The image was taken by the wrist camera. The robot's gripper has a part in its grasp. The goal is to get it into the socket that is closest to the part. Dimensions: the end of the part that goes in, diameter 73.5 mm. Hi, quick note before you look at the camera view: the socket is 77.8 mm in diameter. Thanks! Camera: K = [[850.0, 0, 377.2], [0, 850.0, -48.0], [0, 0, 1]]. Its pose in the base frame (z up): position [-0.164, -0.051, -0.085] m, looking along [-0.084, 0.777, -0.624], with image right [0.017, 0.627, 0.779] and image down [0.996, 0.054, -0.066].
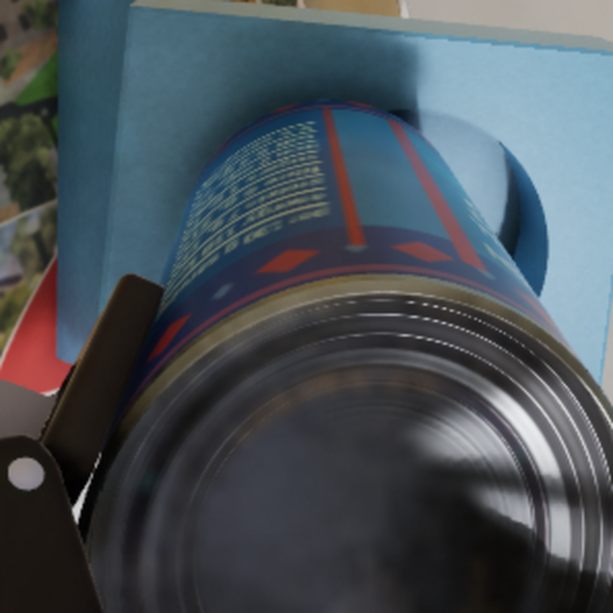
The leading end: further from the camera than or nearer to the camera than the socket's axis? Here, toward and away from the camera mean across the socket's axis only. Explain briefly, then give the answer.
Leading end at (325, 239), socket at (404, 256)
Gap along the axis ≈ 0.9 mm
Pushed straight in, it lands at (325, 238)
Its miss has a component of 40.5 px nearer to the camera
Scale that way ≈ 3.73 px/mm
Offset = 40.5 / 3.73 = 10.9 mm
Answer: nearer

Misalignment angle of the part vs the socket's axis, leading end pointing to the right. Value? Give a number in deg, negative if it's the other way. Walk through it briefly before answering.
Leading end at (325, 239)
50 mm back along its center line: (338, 332)
If it were straight, that would be at (340, 335)
The difference has a component of 1.2 px to the left
At about 5.08 px/mm, that's 1.2 / 5.08 = 0.2 mm
Its tail end leans asin(0.2 / 50) = 0° that way
Answer: 0

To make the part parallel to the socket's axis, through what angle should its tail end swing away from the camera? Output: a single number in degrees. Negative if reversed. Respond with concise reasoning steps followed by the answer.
If it were straight, the part would be seen about 22° from end-on
It's seen about 21° from end-on
Its tail end leans 22 - 21 = 1° nearer to the camera, so its leading end points further from the camera
Answer: 1

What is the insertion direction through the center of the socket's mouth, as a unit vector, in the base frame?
[-0.13, 0.69, -0.71]

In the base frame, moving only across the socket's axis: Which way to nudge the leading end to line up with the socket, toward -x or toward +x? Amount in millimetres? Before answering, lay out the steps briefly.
Move to the right ≈ 18.6 mm, along [-0.25, 0.67, 0.70]
Move further from the camera ≈ 10.9 mm, along [0.96, 0.27, 0.08]
x: 18.6 × -0.25 + 10.9 × 0.96 = 5.8 mm
Answer: +x, 5.8 mm

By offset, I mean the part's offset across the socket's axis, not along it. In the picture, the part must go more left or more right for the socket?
More right

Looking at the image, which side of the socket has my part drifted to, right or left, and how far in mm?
Left, 18.6 mm

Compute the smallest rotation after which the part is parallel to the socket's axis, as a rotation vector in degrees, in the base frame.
[0, 1, 1]

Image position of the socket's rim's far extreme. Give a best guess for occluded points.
(441, 393)

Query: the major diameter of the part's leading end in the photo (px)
288 px

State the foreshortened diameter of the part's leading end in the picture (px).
274 px

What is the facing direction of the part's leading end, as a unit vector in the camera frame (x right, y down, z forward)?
[-0.11, -0.04, 0.99]

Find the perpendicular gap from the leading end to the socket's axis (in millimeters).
21.6 mm
